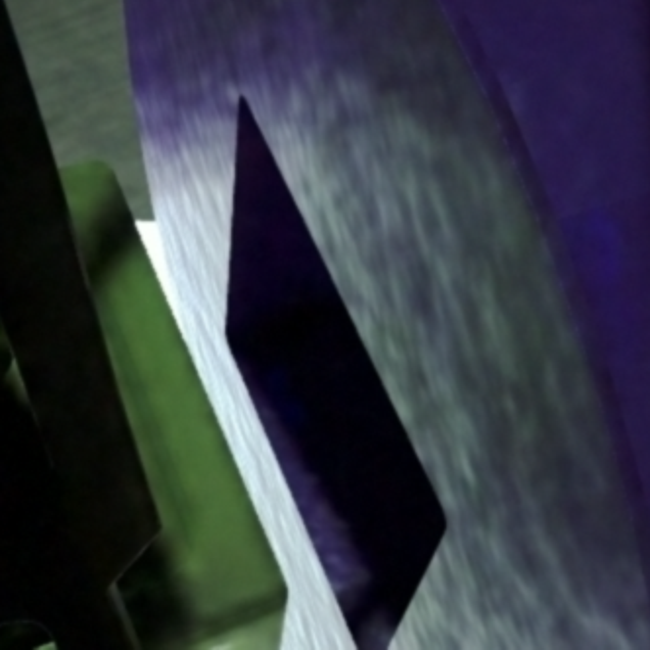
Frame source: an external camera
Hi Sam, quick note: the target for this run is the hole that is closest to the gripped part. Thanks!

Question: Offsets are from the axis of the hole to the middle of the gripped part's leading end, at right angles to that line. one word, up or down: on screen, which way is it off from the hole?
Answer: down
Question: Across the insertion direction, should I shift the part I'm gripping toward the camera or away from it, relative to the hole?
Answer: I should shift it toward the camera.
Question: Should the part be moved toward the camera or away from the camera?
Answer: toward the camera
